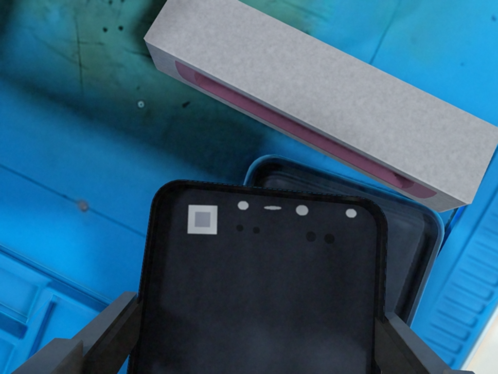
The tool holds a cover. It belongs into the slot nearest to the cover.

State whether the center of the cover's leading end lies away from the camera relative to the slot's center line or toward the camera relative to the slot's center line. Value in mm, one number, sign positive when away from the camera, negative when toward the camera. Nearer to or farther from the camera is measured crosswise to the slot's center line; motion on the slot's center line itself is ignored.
3.7
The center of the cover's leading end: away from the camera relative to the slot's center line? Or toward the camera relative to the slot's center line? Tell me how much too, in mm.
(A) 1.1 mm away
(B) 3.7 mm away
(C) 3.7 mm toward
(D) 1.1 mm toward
B
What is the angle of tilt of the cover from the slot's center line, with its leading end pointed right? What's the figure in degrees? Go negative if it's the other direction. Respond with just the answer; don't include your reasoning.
-22.0
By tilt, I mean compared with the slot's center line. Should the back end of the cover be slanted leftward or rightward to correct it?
It should be slanted leftward.
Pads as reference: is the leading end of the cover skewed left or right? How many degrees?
1.3 degrees right
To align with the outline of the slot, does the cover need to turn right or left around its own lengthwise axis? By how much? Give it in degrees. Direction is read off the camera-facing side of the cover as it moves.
1.0 degrees right
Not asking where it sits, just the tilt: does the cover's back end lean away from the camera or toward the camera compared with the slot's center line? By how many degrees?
1.5 degrees toward
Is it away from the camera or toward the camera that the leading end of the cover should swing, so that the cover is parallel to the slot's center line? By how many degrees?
1.5 degrees toward
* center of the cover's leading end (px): (271, 188)
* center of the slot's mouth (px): (300, 131)
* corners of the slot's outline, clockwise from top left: (193, 70), (417, 183), (404, 190), (196, 84)
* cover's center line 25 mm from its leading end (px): (264, 265)
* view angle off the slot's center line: 70.9 degrees
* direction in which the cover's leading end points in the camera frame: [0.10, -0.98, 0.20]
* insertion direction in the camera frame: [0.47, -0.87, 0.17]
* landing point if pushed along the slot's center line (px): (299, 135)
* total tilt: 22.1 degrees
